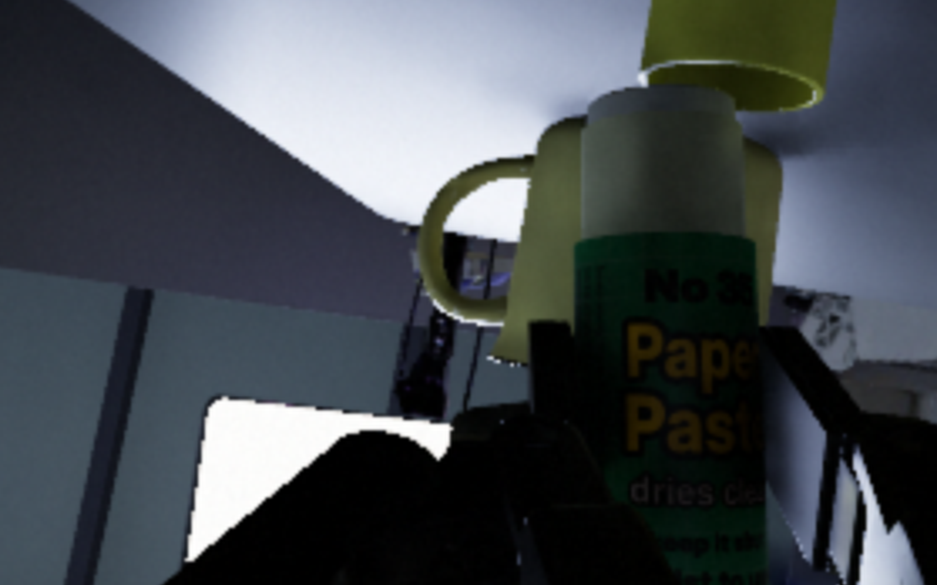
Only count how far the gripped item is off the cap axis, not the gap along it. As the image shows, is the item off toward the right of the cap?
No
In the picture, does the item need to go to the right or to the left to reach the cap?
It needs to go to the right.
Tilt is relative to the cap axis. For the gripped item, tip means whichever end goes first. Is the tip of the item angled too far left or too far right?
Too far left
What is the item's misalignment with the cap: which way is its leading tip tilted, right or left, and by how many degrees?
Left, 10 degrees
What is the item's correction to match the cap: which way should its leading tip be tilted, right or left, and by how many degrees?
Right, 10 degrees
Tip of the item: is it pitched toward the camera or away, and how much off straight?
Away, 2°
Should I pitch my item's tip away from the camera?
No.
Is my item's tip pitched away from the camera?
Yes.
